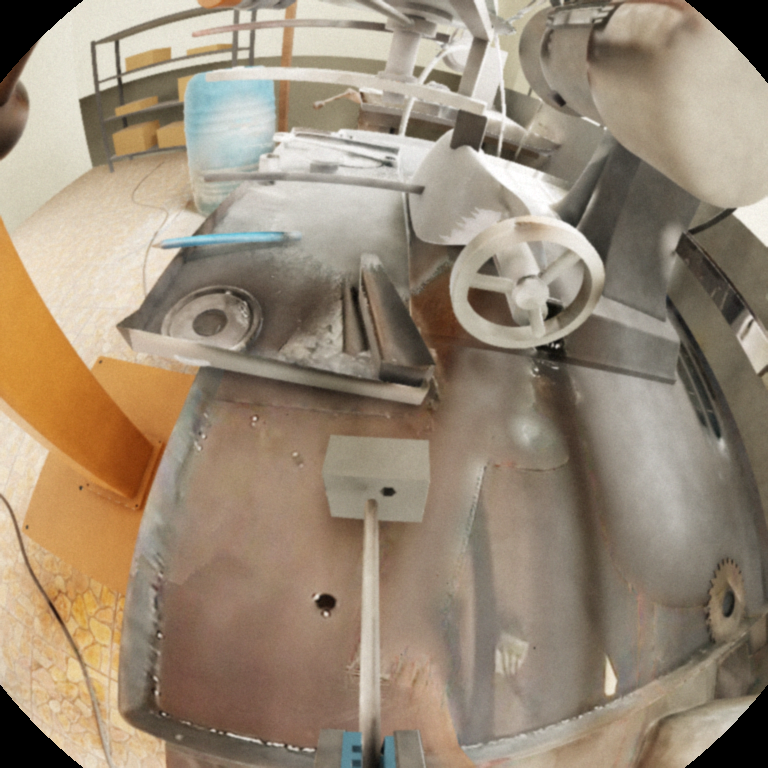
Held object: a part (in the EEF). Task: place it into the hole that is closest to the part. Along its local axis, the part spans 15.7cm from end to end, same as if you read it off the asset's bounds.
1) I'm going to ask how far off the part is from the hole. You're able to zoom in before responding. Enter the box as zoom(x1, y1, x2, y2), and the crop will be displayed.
zoom(330, 450, 440, 560)
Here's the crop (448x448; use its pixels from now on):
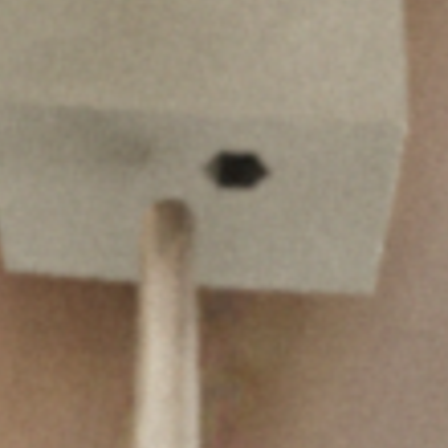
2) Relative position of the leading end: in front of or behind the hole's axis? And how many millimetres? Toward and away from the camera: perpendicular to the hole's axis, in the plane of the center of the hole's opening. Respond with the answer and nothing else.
3.2 mm in front
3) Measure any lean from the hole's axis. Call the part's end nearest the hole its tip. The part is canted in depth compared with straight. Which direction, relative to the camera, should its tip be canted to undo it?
Toward the camera
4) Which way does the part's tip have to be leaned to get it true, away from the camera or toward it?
Toward
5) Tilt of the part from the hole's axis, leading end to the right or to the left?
left
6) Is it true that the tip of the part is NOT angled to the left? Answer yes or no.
no
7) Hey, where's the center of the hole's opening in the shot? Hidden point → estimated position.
(235, 170)
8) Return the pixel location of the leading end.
(168, 216)
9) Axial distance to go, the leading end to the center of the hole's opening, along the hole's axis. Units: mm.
8.6 mm
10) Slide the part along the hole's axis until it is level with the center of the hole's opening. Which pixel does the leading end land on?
(176, 148)
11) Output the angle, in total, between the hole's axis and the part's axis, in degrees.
12
